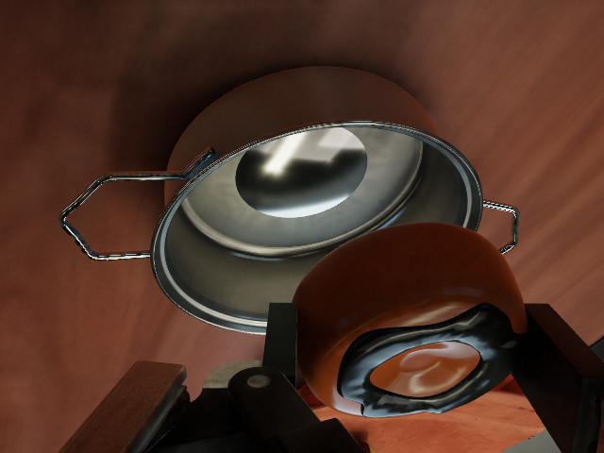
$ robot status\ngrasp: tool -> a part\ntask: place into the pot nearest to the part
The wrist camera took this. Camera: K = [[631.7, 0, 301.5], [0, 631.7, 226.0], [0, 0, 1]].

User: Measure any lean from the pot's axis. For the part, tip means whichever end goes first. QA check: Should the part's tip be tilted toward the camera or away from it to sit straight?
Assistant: The tip should be tilted 3.8° toward the camera.
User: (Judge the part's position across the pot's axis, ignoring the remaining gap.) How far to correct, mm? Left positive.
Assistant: 16.9 mm
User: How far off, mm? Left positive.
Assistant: -16.9 mm
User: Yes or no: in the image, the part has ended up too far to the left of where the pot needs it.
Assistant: No
